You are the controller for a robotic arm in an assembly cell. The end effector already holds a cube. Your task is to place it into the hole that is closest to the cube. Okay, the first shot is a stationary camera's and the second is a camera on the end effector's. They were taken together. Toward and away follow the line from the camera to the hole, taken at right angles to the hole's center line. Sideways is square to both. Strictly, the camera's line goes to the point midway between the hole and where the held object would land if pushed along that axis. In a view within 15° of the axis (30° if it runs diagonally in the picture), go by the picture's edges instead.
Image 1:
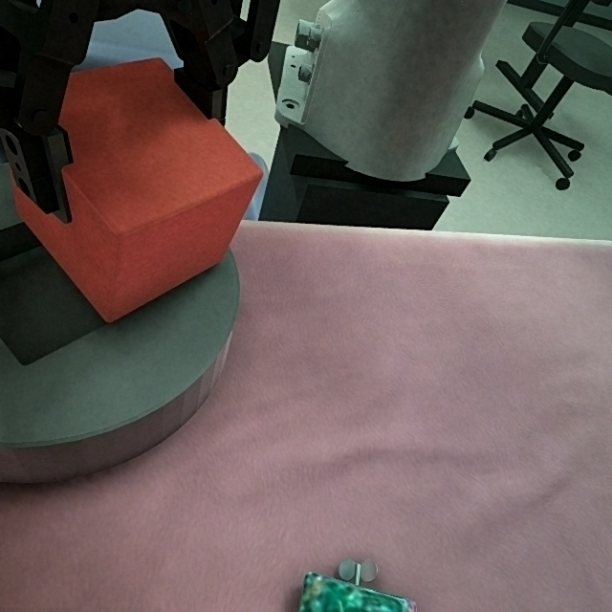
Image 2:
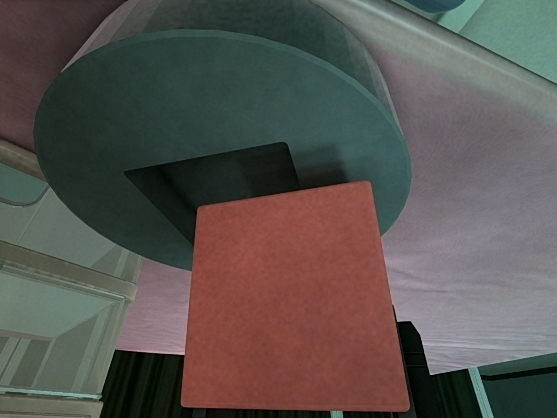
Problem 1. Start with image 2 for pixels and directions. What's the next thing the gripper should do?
Swing the cube's rear end 3.7 degrees left and 11.6 degrees closer to the camera, pivoting on its leading end. Move the cube 32.4 mm left and 5.1 mm farther from the camera. Then slide it straight in.
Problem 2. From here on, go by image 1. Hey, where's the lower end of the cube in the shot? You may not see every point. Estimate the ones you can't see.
(127, 238)
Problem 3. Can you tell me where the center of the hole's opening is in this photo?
(61, 271)
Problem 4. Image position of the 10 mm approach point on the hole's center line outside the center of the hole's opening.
(57, 257)
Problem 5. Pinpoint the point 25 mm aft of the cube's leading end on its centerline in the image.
(131, 207)
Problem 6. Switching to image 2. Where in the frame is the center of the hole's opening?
(232, 210)
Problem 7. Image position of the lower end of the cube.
(296, 224)
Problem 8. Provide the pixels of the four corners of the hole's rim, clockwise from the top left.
(120, 171), (286, 140), (316, 239), (199, 252)
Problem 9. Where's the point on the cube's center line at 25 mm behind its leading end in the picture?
(299, 276)
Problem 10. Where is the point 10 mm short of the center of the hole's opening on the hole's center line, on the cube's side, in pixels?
(230, 226)
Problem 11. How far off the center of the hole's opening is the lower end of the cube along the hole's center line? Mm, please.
9.7 mm
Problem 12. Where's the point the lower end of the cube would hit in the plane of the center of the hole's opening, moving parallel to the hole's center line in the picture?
(296, 208)
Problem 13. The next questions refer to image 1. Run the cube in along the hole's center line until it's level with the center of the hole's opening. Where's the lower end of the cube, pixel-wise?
(127, 251)
